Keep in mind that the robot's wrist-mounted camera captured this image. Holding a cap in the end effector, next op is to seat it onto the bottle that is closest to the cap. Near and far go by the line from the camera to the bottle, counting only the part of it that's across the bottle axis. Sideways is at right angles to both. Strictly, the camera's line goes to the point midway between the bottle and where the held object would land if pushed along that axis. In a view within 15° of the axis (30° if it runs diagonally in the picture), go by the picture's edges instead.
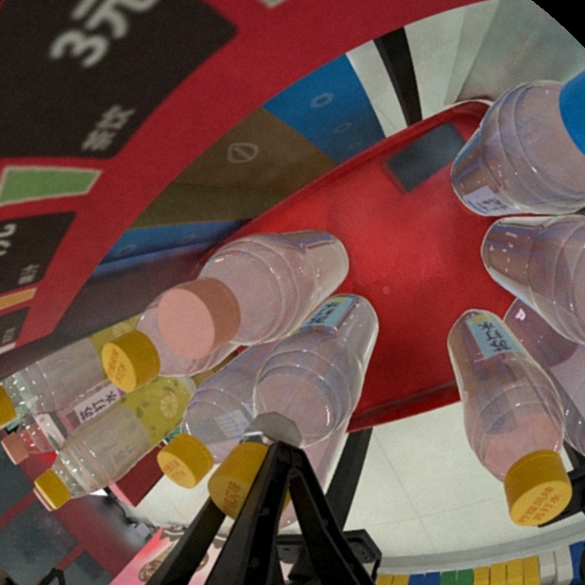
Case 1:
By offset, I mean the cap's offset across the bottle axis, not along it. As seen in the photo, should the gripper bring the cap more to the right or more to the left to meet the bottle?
It should bring it more to the left.
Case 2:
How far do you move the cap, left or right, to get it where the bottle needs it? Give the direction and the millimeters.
4 mm left
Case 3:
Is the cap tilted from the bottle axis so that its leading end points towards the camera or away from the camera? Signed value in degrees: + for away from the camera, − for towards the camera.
1
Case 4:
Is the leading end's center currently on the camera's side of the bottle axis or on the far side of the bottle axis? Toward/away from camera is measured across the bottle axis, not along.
camera's side
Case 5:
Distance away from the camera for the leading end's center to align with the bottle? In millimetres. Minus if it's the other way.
3
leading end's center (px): (263, 472)
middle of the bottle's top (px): (262, 454)
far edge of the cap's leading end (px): (250, 489)
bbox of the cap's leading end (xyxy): [230, 442, 299, 498]
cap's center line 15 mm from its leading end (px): (245, 497)
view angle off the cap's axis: 53°
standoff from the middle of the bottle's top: 11 mm
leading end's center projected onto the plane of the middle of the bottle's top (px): (274, 455)
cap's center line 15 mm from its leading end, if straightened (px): (245, 498)
